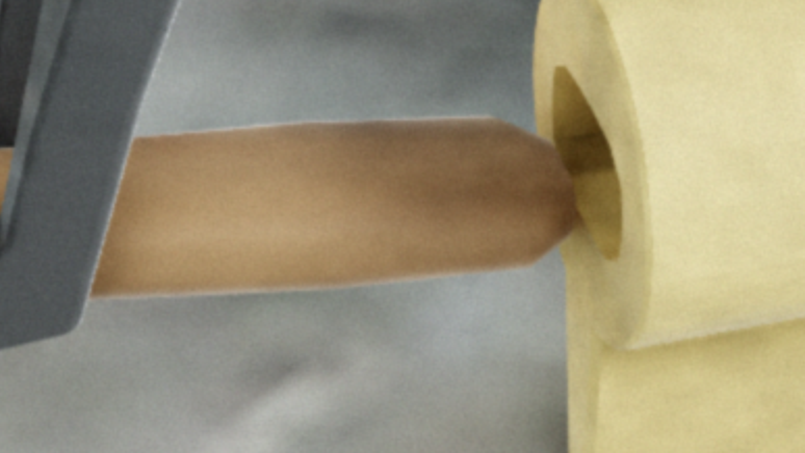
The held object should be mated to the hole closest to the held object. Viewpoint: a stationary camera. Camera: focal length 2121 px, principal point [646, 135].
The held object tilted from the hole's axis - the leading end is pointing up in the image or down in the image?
Down
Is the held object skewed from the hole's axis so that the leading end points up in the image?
No
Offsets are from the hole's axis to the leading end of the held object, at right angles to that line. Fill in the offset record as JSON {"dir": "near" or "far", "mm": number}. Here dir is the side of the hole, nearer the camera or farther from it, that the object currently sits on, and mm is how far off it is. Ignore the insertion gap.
{"dir": "far", "mm": 12}
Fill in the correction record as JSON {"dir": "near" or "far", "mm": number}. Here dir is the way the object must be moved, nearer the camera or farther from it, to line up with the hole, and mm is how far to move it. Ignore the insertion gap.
{"dir": "near", "mm": 12}
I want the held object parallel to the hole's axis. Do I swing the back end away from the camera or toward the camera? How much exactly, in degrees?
4.9° away
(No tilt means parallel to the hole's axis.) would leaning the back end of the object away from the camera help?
yes
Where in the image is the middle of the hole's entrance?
[585, 162]
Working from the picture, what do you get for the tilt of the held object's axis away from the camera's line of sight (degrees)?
71.2
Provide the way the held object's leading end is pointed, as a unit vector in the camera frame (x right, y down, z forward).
[0.93, -0.06, 0.36]
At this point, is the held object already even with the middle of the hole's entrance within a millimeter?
Yes
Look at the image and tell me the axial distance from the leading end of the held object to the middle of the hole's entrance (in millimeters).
1
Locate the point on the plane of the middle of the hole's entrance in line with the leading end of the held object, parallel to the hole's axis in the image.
[563, 185]
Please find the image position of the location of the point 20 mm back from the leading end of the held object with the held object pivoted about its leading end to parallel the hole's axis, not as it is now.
[391, 213]
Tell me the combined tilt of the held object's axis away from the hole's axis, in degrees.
7.0
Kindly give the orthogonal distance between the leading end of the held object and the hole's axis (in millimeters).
12
